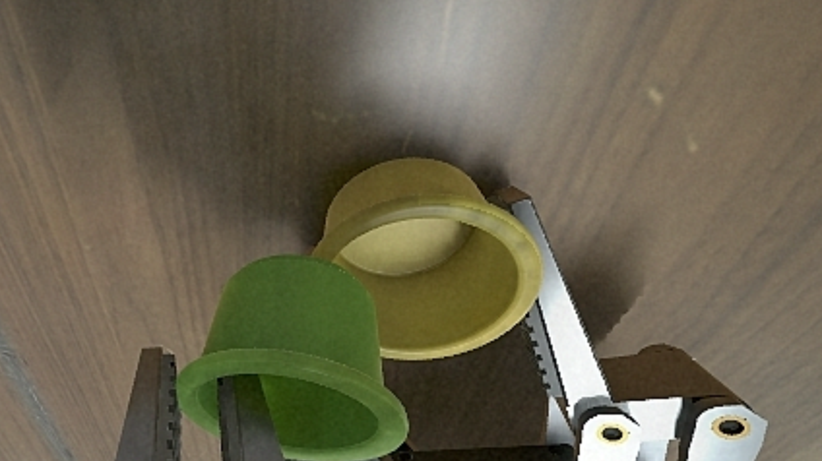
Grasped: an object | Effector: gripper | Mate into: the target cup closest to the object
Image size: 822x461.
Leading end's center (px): (295, 299)
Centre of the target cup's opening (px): (413, 293)
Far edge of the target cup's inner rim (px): (410, 351)
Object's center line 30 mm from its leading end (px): (284, 402)
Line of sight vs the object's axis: 53°
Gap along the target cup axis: 4.6 mm
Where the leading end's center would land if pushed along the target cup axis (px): (296, 288)
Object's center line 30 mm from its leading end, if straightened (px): (287, 392)
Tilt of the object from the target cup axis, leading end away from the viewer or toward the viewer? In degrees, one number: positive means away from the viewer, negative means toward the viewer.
-9
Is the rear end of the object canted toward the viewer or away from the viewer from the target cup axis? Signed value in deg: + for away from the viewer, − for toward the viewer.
9
